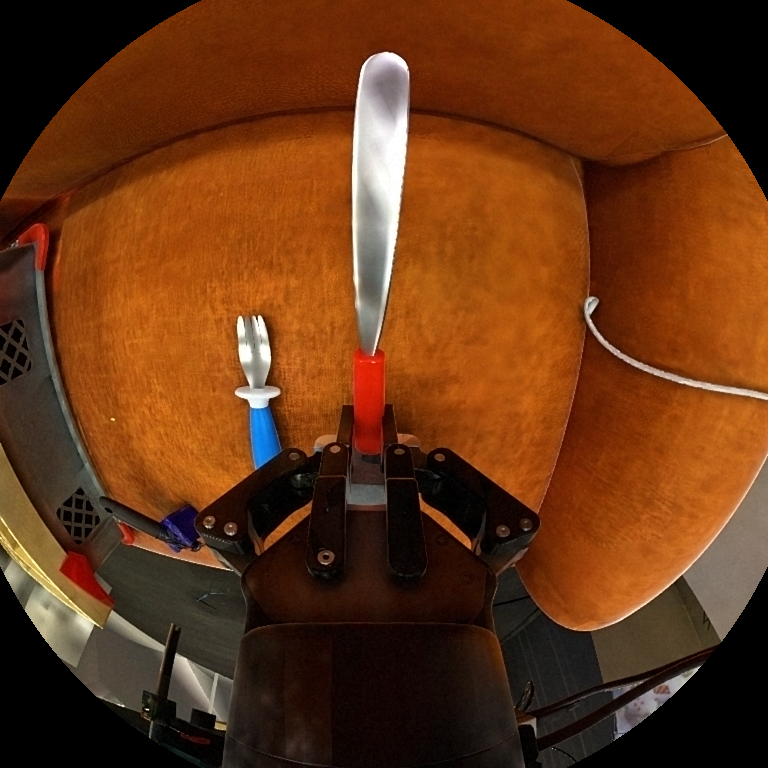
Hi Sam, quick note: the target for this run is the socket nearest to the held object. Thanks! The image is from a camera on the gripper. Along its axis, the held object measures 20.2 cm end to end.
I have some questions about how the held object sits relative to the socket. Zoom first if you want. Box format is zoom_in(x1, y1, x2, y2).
zoom_in(290, 340, 430, 480)
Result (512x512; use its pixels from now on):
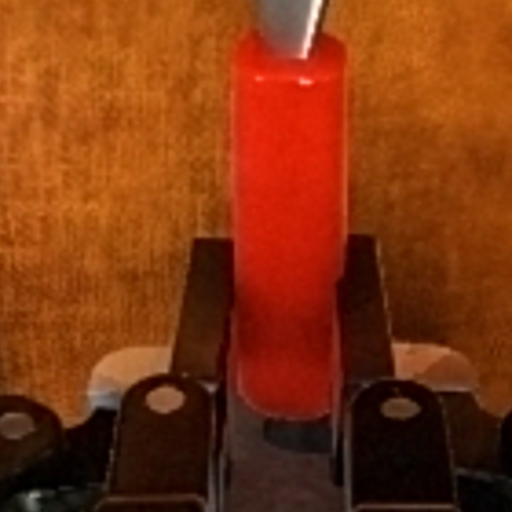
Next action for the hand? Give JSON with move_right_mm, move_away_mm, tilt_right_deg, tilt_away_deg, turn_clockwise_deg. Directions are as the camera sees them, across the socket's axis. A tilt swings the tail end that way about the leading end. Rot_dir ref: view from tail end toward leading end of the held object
{"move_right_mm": 4.5, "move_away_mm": -4.4, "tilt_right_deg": -1, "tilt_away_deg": 19, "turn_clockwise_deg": 0}
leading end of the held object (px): (290, 406)
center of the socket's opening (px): (315, 432)
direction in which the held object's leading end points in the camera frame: [-0.04, 0.72, 0.69]
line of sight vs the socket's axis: 50 deg
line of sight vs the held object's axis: 33 deg
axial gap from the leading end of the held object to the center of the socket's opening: 2.3 mm
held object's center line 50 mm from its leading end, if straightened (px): (287, 152)
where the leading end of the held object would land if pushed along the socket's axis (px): (290, 416)
